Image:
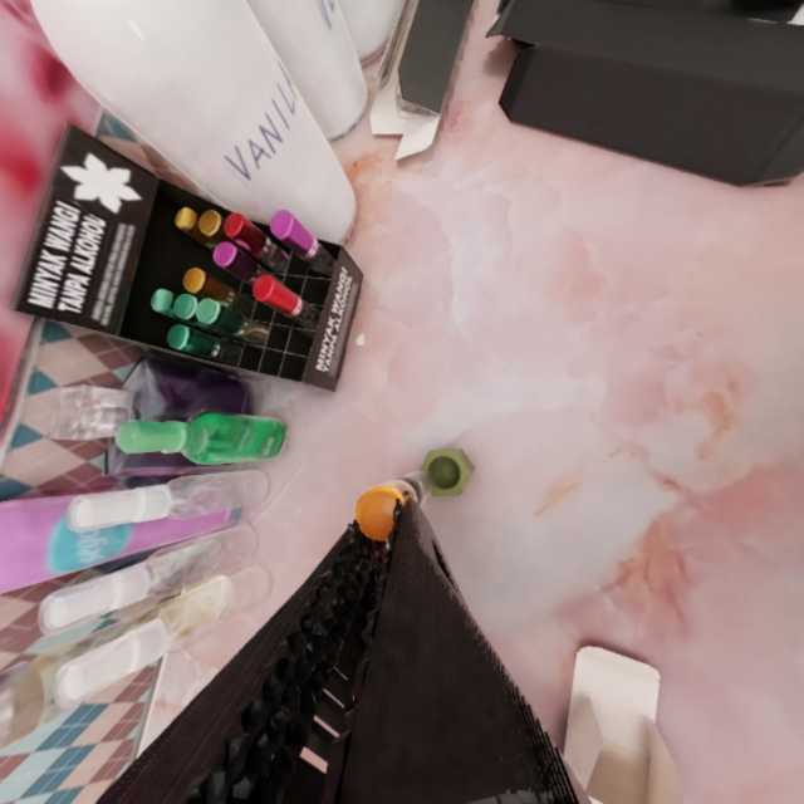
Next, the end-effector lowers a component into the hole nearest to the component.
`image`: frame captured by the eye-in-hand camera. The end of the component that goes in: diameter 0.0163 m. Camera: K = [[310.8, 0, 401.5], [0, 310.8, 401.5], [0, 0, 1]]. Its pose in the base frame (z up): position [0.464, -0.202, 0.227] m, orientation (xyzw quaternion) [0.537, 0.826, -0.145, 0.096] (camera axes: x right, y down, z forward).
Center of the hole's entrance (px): [443, 472]
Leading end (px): [419, 485]
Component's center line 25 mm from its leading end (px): [412, 490]
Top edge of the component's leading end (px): [419, 470]
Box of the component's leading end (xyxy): [405, 470, 432, 499]
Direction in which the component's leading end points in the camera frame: [0.20, 0.16, 0.97]
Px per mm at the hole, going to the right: 1.6
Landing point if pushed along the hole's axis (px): [425, 482]
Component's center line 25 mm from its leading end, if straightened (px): [406, 490]
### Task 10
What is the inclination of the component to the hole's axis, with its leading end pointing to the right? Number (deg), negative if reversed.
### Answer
-7
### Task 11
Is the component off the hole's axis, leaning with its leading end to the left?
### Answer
Yes
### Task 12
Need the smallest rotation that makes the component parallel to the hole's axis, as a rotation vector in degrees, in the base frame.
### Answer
[6, 4, 0]
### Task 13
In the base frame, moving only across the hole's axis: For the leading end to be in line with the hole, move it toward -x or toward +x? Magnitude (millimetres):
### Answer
10 mm -x
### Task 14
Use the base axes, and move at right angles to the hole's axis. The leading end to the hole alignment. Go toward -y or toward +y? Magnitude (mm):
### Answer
8 mm +y
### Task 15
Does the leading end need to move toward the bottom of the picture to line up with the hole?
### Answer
No
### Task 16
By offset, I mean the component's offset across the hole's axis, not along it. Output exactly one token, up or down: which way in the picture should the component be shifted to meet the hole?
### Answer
up
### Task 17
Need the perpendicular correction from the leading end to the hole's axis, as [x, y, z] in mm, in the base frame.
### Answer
[-10.5, 7.9, 0.0]
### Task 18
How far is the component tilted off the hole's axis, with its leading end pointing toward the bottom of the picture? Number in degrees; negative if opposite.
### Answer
1
